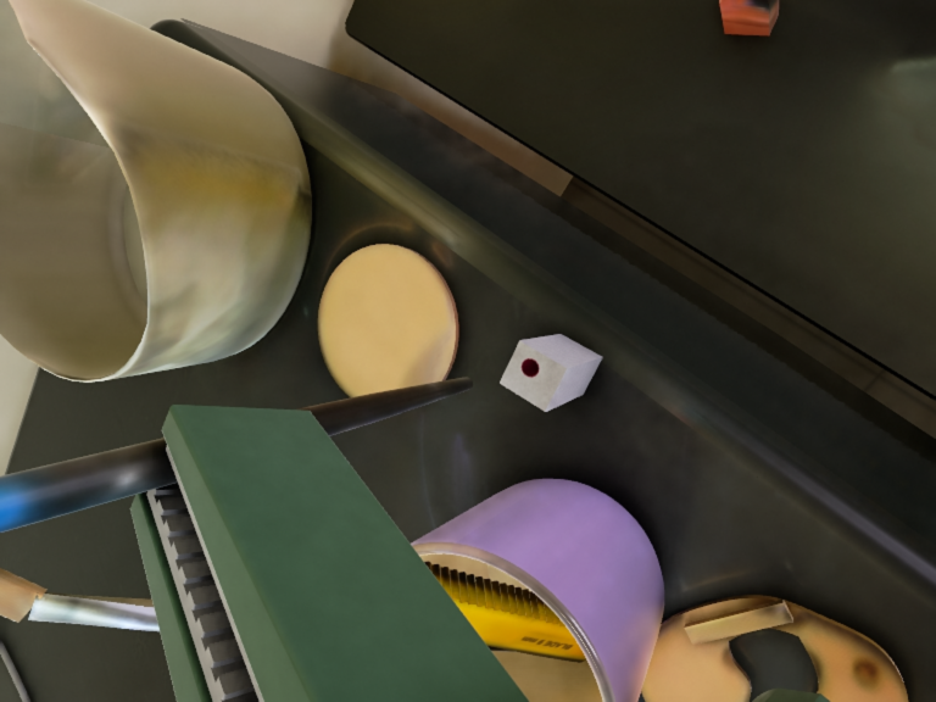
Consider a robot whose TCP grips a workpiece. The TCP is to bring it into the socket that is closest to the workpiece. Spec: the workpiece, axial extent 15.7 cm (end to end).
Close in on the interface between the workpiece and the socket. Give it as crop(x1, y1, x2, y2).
crop(380, 260, 540, 420)
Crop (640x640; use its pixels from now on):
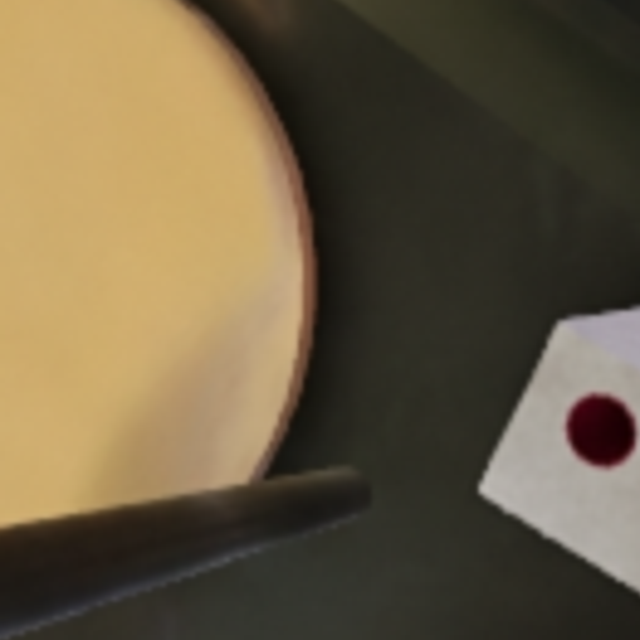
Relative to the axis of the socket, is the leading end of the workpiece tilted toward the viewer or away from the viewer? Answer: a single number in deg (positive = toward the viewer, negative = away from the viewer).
0
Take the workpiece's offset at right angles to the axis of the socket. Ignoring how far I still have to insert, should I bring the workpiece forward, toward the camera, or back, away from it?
I should bring it forward.
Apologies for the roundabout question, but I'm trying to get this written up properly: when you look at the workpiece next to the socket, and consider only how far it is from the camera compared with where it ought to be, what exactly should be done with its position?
Move it closer to the camera
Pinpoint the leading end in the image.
(354, 490)
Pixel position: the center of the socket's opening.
(601, 430)
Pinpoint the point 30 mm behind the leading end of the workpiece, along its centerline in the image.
(136, 546)
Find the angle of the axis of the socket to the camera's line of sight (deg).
23°
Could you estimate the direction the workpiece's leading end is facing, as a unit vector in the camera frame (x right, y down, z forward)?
[0.47, -0.07, 0.88]
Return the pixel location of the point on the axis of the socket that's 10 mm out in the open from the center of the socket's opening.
(555, 443)
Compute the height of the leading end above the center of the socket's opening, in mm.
33.6 mm
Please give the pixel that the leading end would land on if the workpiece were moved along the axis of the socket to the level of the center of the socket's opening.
(534, 443)
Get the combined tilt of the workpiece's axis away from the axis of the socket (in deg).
0°
